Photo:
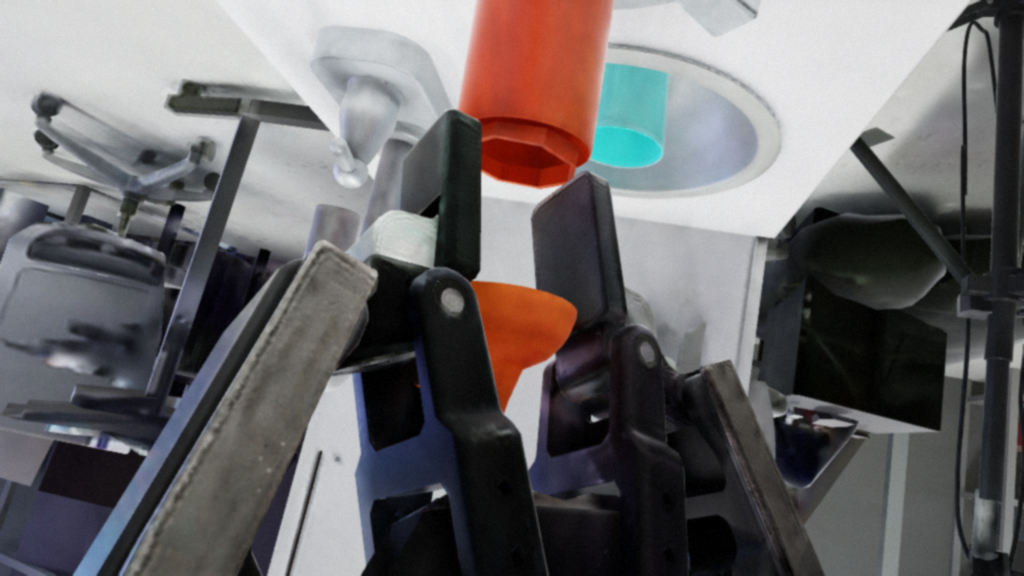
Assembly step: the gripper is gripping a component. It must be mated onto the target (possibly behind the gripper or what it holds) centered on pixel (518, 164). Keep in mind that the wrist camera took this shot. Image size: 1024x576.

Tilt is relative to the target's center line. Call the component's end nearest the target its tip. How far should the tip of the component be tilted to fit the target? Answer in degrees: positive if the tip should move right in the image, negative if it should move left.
+5°

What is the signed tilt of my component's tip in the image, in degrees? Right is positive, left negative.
-5°

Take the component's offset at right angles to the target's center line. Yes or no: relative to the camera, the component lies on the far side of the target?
No

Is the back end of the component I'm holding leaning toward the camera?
Yes.

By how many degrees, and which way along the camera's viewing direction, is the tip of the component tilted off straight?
6° away from the camera

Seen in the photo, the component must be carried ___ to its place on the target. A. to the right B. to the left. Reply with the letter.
B

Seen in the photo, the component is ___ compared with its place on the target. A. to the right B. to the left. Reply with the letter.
A

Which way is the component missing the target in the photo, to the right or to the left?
It's missing it to the right.
